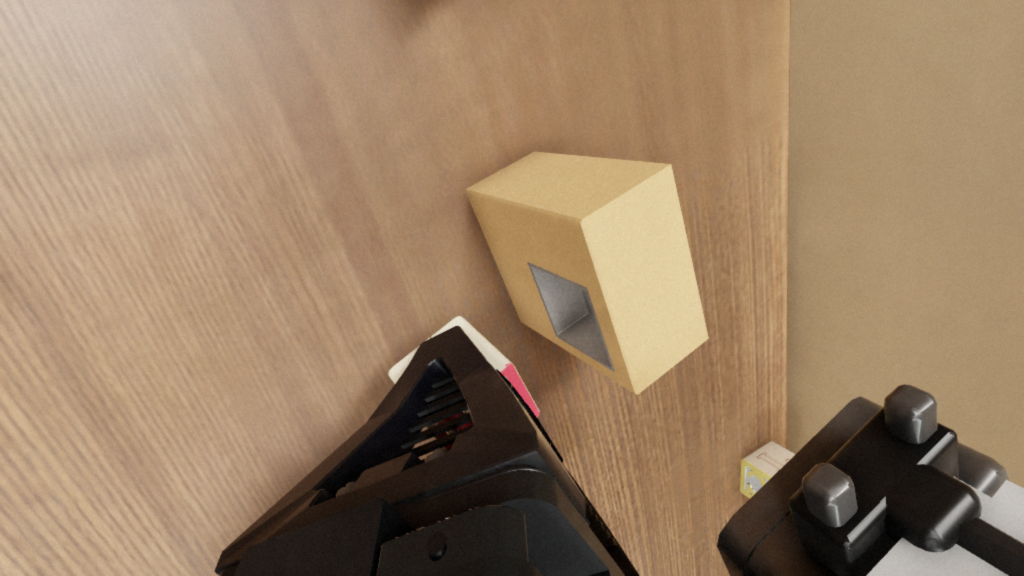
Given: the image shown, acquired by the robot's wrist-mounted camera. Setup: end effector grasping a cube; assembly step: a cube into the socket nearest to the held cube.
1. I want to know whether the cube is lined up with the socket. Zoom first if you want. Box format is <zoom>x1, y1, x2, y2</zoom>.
<zoom>440, 270, 660, 490</zoom>
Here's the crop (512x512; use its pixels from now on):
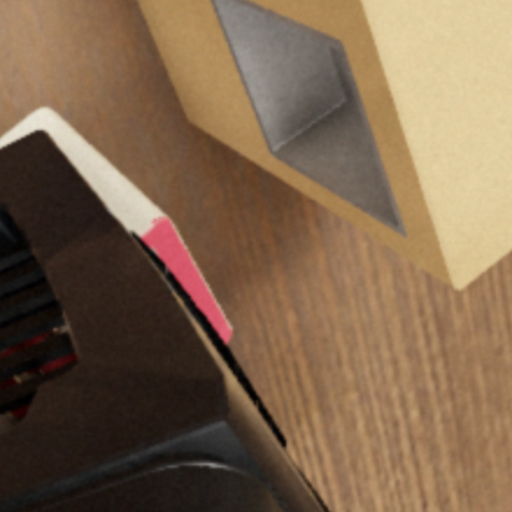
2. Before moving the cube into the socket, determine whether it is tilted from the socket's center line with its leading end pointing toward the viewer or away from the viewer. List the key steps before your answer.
If it were straight, the cube would be seen about 77° from end-on
It's seen about 82° from end-on
Its rear end leans 82 - 77 = 5° away from the viewer, so its leading end points toward the viewer
Answer: Toward
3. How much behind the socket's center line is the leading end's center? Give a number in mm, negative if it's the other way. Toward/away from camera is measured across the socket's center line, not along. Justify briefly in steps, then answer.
Leading end at (141, 217), socket at (301, 105)
Gap along the axis ≈ 29.5 mm
Pushed straight in, it lands at (302, 106)
Its miss has a component of 0.3 px toward the viewer
Scale that way ≈ 2.51 px/mm
Offset = 0.3 / 2.51 = 0.1 mm
Answer: -0.1
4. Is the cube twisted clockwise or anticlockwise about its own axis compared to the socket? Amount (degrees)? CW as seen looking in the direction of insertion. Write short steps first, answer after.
Across its leading end, its midline runs from (85, 163) to (205, 278)
Matched to the socket, that would run from (94, 178) to (195, 263)
So it's rolled about 12° clockwise
Answer: Clockwise, 12 deg
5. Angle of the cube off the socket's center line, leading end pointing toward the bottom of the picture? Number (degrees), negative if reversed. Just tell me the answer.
-5
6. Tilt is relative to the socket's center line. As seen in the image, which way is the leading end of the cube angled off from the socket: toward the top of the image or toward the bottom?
top
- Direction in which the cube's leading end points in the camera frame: [0.76, -0.61, 0.24]
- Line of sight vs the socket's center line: 68 deg
